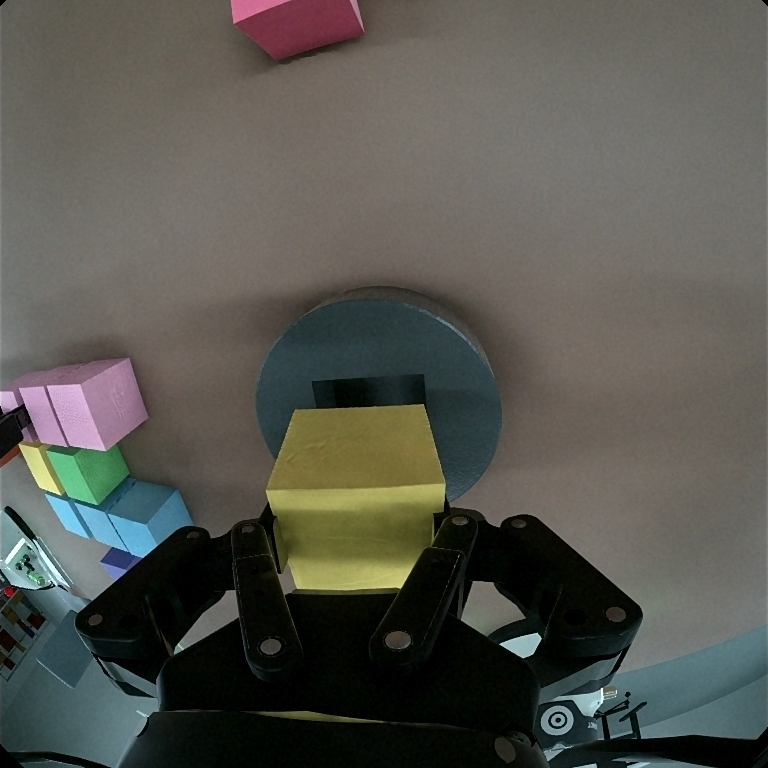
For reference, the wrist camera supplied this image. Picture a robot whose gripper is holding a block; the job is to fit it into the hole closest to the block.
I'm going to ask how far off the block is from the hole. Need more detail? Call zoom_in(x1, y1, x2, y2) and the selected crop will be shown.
zoom_in(190, 290, 460, 560)
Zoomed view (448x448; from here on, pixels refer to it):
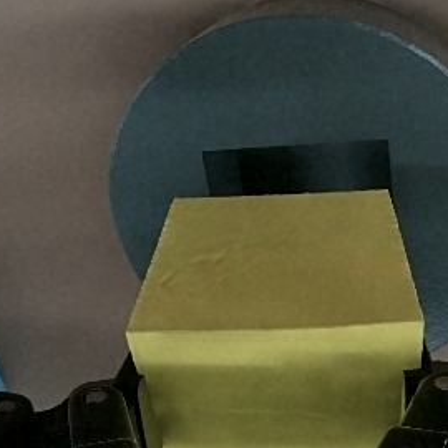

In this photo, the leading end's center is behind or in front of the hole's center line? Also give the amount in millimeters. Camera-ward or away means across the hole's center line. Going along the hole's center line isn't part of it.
0.1 mm in front

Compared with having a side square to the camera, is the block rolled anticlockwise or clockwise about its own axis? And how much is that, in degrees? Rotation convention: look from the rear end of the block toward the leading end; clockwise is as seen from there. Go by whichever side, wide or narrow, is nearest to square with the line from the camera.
6° anticlockwise

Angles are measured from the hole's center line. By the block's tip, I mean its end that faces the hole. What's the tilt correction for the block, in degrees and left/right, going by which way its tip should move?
9° right

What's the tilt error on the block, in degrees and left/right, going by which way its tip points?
9° left

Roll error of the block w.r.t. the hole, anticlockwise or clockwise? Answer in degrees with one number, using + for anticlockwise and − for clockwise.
-5

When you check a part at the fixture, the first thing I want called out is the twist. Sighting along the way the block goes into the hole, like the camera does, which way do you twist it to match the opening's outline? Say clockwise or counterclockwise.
counterclockwise
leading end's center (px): (286, 279)
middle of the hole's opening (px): (303, 226)
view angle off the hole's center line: 32°
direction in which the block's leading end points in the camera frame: [-0.03, -0.42, 0.91]
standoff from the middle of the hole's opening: 32.2 mm
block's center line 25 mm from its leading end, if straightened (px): (269, 330)
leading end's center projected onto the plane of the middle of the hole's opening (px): (303, 226)
